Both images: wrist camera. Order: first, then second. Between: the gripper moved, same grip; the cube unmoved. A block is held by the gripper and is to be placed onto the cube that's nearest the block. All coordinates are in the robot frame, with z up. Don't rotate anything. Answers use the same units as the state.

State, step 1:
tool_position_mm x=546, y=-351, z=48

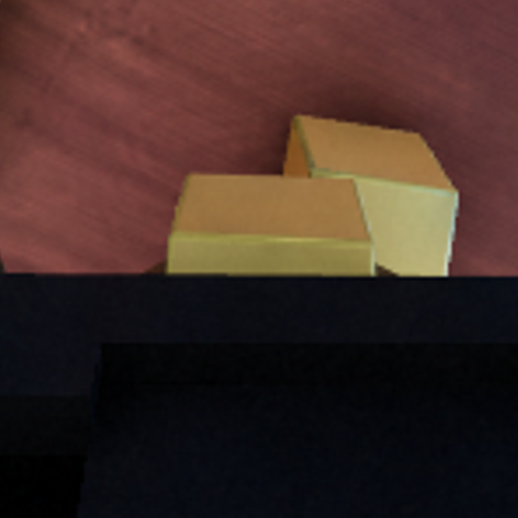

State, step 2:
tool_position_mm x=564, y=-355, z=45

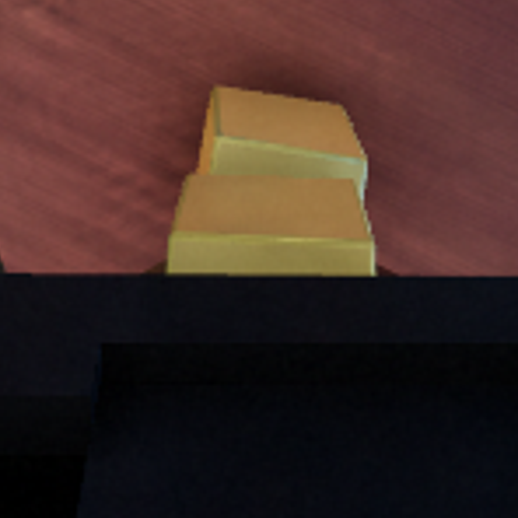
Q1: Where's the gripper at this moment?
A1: x=564, y=-355, z=45
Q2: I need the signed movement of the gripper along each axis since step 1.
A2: x=18, y=-4, z=-3
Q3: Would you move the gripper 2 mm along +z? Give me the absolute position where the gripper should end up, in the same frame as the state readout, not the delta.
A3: x=564, y=-355, z=47
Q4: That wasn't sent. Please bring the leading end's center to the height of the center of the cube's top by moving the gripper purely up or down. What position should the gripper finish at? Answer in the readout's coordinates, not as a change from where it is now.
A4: x=564, y=-355, z=40
